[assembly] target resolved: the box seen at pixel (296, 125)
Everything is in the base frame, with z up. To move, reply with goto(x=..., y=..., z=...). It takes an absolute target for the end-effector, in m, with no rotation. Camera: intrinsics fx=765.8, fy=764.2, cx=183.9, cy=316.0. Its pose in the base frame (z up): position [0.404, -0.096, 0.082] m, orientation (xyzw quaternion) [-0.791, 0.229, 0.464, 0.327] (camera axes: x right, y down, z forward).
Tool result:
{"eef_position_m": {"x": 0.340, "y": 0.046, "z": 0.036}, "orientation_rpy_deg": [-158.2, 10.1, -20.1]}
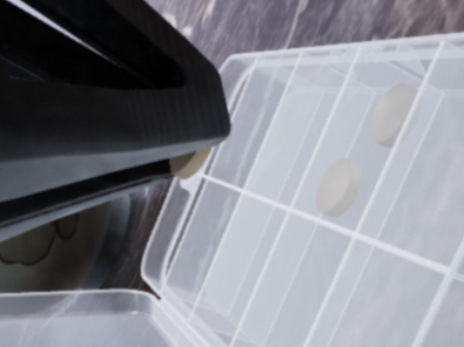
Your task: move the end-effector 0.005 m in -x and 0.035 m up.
goto(x=0.335, y=0.046, z=0.071)

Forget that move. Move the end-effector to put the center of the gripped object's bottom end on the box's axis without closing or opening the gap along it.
goto(x=0.356, y=0.043, z=0.036)
